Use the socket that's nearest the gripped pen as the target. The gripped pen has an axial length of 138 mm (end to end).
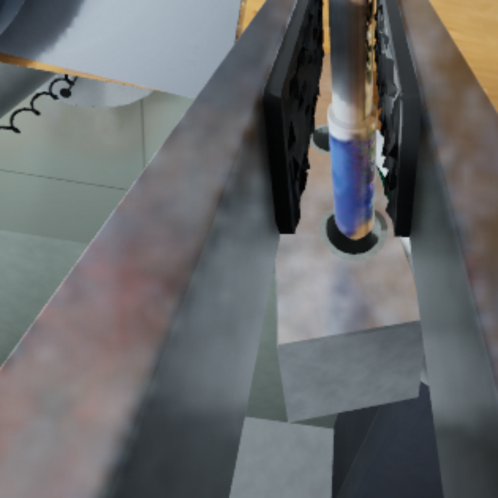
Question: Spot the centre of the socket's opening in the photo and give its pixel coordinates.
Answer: (352,228)
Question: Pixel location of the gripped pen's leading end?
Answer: (354,227)
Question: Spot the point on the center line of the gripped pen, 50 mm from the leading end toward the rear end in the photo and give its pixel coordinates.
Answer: (353,99)
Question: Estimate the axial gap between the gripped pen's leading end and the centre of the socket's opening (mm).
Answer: 4.6 mm
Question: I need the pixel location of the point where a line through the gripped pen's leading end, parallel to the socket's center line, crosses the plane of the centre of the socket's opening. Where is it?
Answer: (354,238)
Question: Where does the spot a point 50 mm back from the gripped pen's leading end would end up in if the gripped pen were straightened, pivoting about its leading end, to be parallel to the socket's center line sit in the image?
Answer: (354,89)
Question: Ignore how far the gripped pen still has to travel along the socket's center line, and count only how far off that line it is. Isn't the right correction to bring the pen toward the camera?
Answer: No
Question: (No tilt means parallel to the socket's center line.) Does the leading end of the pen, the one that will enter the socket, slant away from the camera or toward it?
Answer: away
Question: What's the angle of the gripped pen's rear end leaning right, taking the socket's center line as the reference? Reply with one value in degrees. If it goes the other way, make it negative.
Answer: 0
